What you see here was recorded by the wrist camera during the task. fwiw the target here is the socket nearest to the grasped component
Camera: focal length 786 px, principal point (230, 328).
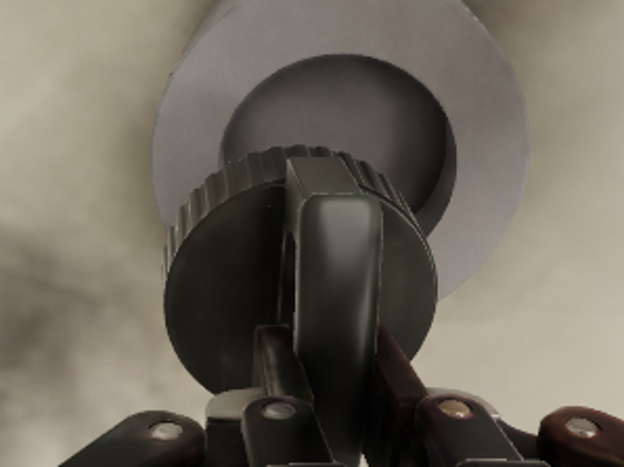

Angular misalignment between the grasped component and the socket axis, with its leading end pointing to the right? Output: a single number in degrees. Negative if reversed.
-7.9

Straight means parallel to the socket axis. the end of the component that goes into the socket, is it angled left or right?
left

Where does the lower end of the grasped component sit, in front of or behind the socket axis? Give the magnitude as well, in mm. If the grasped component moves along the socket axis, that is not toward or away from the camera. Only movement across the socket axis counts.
11.7 mm behind

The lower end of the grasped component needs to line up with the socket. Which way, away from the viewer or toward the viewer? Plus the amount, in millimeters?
11.7 mm toward

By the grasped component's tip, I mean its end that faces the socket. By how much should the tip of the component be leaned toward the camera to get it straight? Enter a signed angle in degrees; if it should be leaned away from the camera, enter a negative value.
1.6°

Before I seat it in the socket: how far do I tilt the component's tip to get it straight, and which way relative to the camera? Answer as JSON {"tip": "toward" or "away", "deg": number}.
{"tip": "toward", "deg": 1.6}
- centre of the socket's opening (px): (335, 175)
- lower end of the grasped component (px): (290, 269)
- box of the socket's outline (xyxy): [217, 54, 457, 278]
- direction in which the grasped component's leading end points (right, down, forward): [-0.06, -0.51, 0.86]
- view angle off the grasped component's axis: 27.7°
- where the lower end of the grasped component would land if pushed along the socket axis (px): (291, 213)
